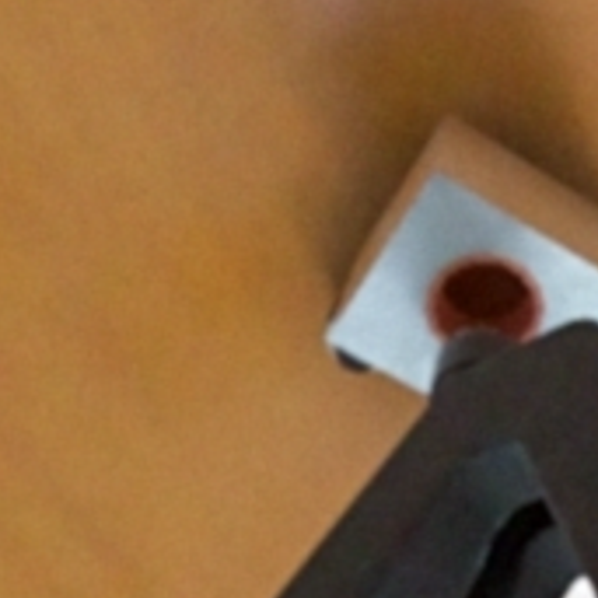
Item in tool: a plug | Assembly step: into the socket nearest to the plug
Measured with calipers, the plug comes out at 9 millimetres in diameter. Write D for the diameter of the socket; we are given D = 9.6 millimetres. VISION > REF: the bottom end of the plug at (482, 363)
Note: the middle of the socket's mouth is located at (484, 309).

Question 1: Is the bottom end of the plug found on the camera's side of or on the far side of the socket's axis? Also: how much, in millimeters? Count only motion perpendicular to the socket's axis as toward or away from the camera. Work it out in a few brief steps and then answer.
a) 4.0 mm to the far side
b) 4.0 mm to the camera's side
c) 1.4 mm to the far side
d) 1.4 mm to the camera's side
Leading end at (482, 363), socket at (484, 309)
Gap along the axis ≈ 3.3 mm
Pushed straight in, it lands at (482, 346)
Its miss has a component of 37.8 px away from the camera
Scale that way ≈ 9.4 px/mm
Offset = 37.8 / 9.4 = 4.0 mm
Final answer: a

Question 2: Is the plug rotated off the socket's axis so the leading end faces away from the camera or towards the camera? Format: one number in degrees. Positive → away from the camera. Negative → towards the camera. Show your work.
If it were straight, the plug would be seen about 28° from end-on
It's seen about 36° from end-on
Its rear end leans 36 - 28 = 8° away from the camera, so its leading end points towards the camera
Final answer: -8
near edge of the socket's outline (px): (486, 260)
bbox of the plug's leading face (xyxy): [433, 323, 530, 401]
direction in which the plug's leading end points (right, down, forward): [0.00, -0.51, 0.86]
